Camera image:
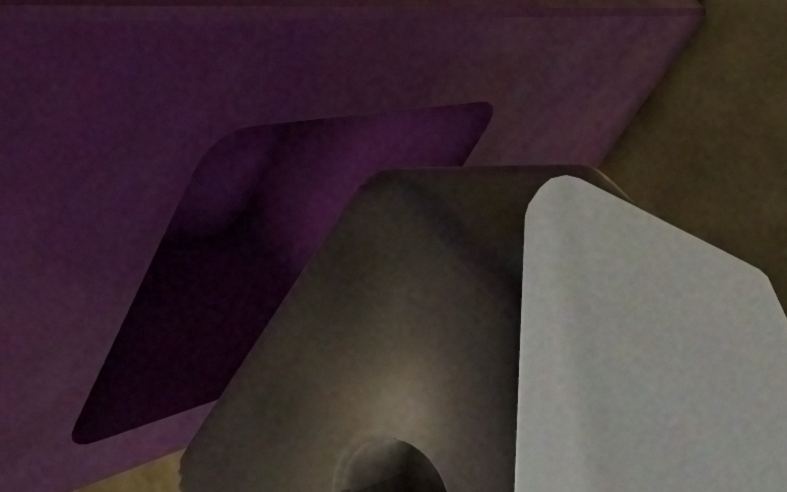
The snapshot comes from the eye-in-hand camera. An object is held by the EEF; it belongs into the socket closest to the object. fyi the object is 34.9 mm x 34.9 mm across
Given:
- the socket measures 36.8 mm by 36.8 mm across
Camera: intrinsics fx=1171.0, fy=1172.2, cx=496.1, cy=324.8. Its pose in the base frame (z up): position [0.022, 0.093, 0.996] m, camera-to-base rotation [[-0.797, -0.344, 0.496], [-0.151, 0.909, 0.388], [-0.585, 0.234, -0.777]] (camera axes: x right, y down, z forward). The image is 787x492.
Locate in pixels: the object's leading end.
(384, 304)

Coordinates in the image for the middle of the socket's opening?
(292, 268)

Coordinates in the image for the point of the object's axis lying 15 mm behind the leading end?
(497, 428)

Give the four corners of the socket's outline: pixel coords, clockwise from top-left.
(212, 130), (504, 99), (342, 356), (61, 454)

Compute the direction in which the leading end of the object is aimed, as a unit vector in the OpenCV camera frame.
[-0.66, -0.69, 0.30]

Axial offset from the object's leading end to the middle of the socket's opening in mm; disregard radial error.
10.1 mm

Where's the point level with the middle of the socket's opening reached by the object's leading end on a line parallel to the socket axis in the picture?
(312, 225)

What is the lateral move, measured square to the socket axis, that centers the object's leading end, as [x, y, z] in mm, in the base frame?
[2.4, 5.1, -0.5]

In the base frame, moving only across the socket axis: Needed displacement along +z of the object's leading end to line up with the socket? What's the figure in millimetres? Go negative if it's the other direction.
-0.5

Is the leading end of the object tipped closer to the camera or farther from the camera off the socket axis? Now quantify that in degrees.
Farther, 0.7 degrees

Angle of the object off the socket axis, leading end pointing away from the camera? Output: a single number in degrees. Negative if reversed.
0.7

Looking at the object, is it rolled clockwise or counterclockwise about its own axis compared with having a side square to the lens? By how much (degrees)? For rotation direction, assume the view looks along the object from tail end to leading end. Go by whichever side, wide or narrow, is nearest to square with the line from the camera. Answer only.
Counterclockwise, 31.0 degrees

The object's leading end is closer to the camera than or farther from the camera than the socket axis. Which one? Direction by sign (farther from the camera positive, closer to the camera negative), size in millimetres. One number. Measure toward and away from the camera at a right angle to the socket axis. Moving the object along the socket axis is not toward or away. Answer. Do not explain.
-4.0

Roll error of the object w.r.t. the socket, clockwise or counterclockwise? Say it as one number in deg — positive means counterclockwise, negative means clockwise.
-6.6

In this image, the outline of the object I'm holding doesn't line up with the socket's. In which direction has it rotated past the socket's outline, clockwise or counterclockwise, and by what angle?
Clockwise, 6.6°.

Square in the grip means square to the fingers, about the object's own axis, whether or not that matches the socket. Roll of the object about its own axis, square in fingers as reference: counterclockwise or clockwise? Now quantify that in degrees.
Clockwise, 8.1 degrees

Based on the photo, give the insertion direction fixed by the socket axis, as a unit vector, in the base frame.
[0.91, -0.42, 0.00]

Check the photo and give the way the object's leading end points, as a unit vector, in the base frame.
[0.91, -0.42, -0.01]
